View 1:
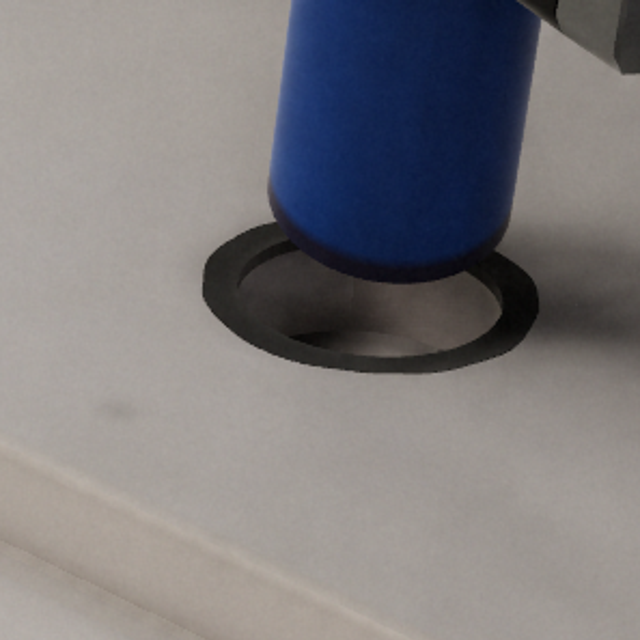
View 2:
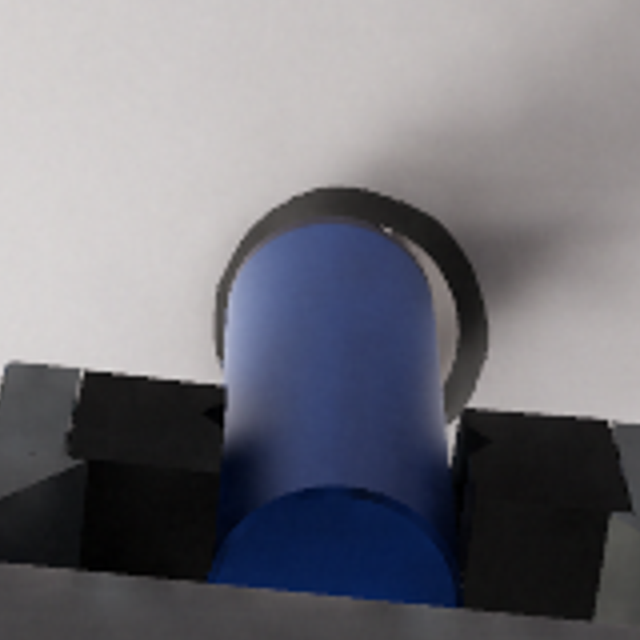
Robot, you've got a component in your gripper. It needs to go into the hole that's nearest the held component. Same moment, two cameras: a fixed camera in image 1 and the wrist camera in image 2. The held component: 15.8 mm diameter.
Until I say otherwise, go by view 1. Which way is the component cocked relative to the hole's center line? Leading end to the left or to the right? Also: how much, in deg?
Left, 2°

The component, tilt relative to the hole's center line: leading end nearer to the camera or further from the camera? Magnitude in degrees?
Further, 17°

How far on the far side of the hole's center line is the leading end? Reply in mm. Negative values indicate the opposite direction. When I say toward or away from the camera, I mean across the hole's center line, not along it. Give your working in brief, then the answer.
View 1: leading end at (388, 201), hole at (370, 293)
View 2: leading end at (330, 310), hole at (349, 329)
Let g be the gap along the axis, d the offset away from view 1's camera, and s the offset to the right in view 1
s ≈ 0.7 mm
In view 1 it looks 6.0 mm out along the axis: 0.89 g + 0.46 d = 6.0
In view 2 it looks -2.1 mm across the axis (down is positive): -0.99 d + 0.16 s = -2.1
Solving: g = 5.6 mm, d = 2.2 mm
So: 2.2
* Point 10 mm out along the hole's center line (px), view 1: (382, 155)
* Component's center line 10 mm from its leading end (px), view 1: (404, 90)
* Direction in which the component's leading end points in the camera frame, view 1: [-0.12, 0.66, 0.74]
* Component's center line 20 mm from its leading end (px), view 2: (331, 414)
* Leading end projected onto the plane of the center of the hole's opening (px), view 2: (343, 300)
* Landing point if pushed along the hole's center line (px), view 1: (382, 279)
